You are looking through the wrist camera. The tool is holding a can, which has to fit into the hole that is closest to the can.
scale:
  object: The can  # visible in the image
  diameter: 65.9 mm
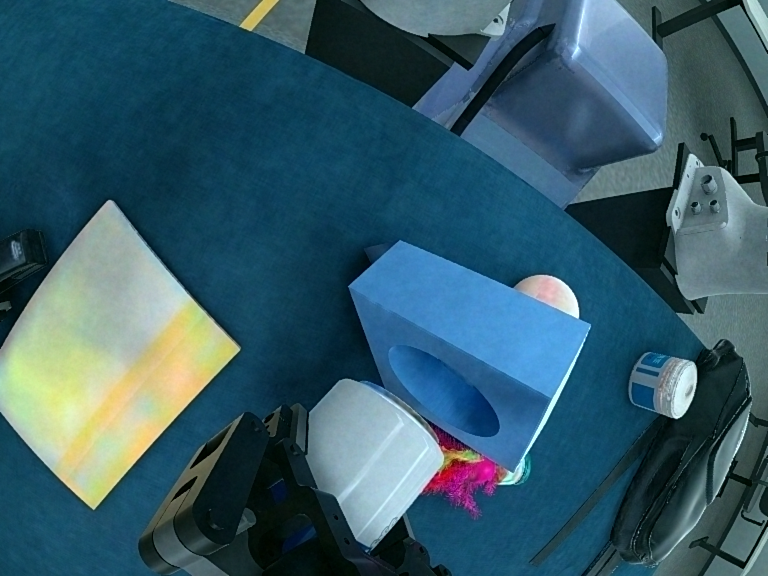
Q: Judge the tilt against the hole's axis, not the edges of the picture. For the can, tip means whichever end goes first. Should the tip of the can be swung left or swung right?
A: It should be swung right.
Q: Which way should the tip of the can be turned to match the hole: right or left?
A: Right
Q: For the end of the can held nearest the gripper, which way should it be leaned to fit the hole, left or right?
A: left
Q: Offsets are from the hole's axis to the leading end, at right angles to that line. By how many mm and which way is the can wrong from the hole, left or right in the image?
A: 10.4 mm left
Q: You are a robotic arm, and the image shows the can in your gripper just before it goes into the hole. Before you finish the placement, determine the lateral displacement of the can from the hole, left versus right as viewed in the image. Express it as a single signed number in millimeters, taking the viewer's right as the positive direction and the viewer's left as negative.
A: -10.4 mm
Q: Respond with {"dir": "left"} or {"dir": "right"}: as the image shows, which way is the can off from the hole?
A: {"dir": "left"}
